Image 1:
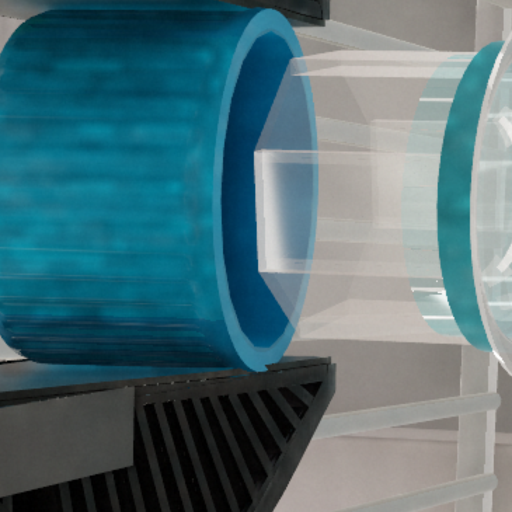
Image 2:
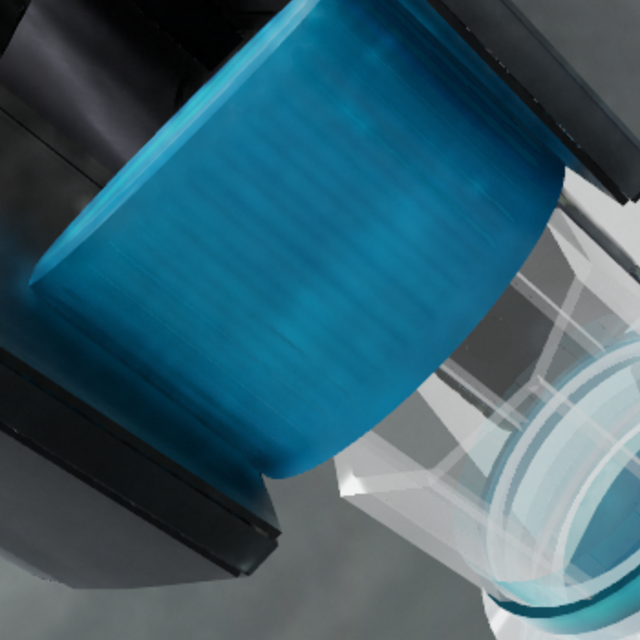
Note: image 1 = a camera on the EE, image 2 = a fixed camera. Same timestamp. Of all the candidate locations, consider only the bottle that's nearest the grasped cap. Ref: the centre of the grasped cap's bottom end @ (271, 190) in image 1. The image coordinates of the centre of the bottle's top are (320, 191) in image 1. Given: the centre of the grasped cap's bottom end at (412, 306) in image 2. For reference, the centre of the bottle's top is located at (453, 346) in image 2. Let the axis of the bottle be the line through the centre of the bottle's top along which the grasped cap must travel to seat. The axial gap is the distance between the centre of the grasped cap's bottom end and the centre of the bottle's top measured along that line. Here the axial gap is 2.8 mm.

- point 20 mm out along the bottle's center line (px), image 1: (113, 186)
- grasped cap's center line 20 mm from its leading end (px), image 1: (41, 187)
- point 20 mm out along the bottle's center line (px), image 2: (234, 169)
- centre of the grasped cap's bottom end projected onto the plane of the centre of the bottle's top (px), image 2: (440, 328)
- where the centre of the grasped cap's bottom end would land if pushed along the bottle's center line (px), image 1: (302, 191)
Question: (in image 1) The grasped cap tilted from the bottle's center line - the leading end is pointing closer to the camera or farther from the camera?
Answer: farther
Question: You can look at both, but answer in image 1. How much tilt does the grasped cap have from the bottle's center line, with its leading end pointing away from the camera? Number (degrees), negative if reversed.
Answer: 11.1
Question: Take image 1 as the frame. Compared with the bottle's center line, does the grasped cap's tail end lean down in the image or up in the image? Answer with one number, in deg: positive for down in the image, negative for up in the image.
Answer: 0.8
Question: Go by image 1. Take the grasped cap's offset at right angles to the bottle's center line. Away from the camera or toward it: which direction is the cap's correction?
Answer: Away from the camera.
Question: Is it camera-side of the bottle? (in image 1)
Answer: Yes.
